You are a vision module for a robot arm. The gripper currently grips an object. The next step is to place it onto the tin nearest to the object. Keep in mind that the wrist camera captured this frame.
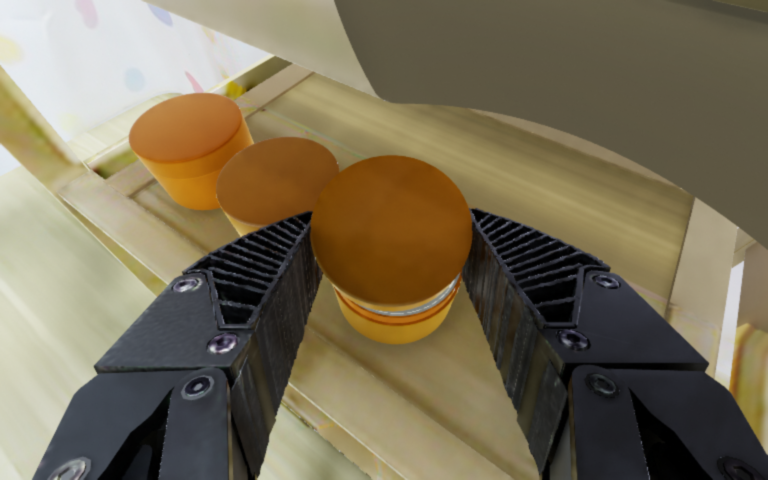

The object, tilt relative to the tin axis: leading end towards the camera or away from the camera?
away
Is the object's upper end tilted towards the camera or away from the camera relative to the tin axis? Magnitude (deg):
towards, 15 degrees
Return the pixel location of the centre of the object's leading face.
(390, 236)
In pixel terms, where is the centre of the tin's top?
(396, 253)
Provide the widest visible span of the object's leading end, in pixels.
149 px
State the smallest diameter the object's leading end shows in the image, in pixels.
140 px
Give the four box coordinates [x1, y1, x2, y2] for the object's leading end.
[316, 171, 465, 311]
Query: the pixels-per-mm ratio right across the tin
2.7
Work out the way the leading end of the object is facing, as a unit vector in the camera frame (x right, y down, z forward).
[0.02, 0.33, 0.94]
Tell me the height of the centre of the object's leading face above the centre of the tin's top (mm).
11 mm
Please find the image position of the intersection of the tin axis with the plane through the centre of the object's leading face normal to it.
(396, 236)
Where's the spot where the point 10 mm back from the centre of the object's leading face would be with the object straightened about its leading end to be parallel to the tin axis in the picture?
(391, 218)
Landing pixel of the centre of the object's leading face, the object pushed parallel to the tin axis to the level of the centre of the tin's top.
(390, 253)
